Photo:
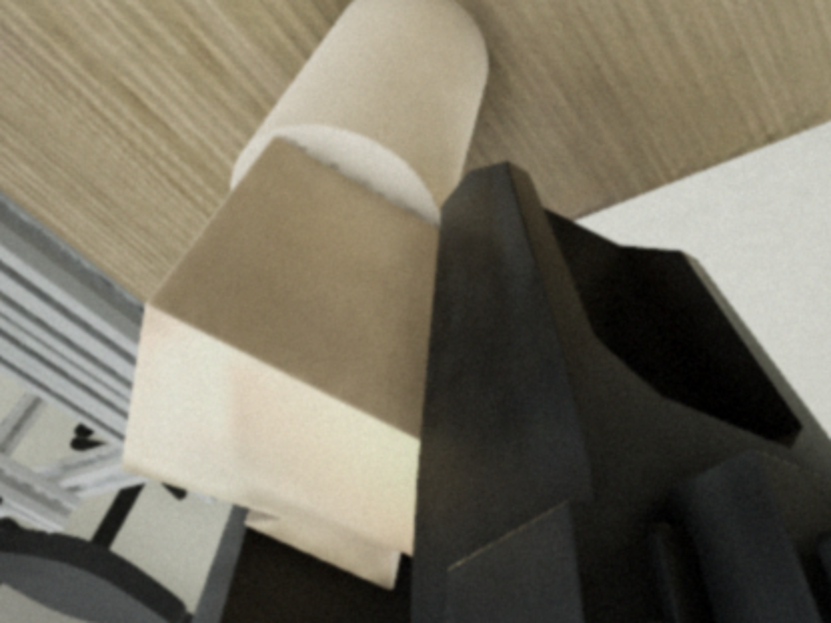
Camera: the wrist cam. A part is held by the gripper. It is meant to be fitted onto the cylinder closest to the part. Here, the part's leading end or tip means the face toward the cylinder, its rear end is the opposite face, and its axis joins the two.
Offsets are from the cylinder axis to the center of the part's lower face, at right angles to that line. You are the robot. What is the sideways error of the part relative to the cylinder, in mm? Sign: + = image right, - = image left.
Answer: +19.3 mm

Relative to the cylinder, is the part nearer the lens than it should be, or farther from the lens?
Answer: Farther

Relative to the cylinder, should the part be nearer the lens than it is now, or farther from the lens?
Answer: Nearer

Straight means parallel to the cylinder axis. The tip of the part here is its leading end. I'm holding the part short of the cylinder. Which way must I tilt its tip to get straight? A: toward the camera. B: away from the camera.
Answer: A
